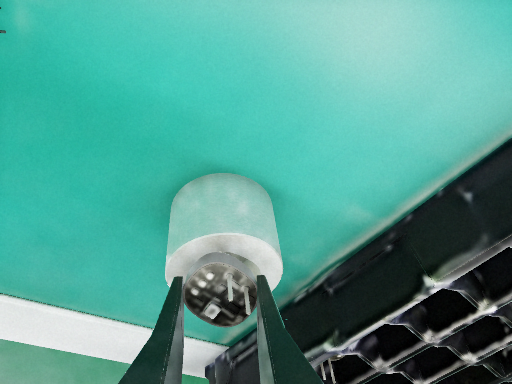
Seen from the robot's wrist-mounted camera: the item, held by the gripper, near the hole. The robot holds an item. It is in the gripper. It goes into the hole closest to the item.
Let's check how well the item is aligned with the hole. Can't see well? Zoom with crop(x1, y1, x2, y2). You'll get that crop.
crop(100, 184, 300, 384)
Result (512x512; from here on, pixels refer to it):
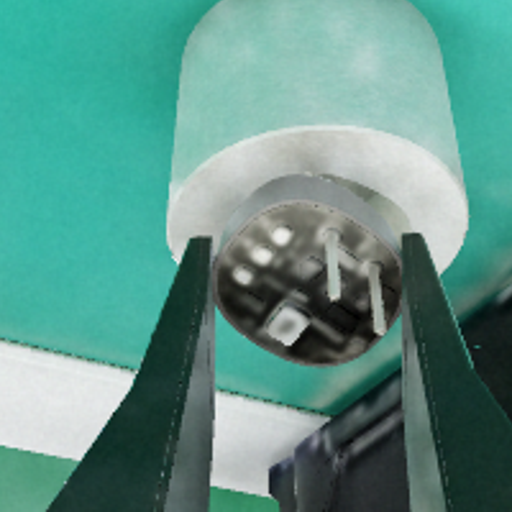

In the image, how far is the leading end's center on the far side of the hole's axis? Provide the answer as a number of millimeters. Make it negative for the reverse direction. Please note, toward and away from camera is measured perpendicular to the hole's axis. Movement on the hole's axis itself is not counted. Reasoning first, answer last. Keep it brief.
Leading end at [309, 249], hole at [319, 233]
Gap along the axis ≈ 5.1 mm
Pushed straight in, it lands at [309, 223]
Its miss has a component of 10.6 px closer to the camera
Scale that way ≈ 4.12 px/mm
Offset = 10.6 / 4.12 = 2.6 mm
So: -2.6

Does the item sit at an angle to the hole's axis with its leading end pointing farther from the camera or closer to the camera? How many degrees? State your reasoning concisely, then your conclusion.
If it were straight, the item would be seen about 52° from end-on
It's seen about 29° from end-on
Its back end leans 52 - 29 = 23° closer to the camera, so its leading end points farther from the camera
So: 23° farther

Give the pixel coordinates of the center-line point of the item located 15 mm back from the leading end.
[310, 303]

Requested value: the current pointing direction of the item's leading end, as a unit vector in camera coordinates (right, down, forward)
[-0.09, -0.30, 0.95]

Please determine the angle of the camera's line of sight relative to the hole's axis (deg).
51

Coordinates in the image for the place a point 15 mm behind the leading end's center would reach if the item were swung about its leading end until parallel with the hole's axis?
[312, 335]
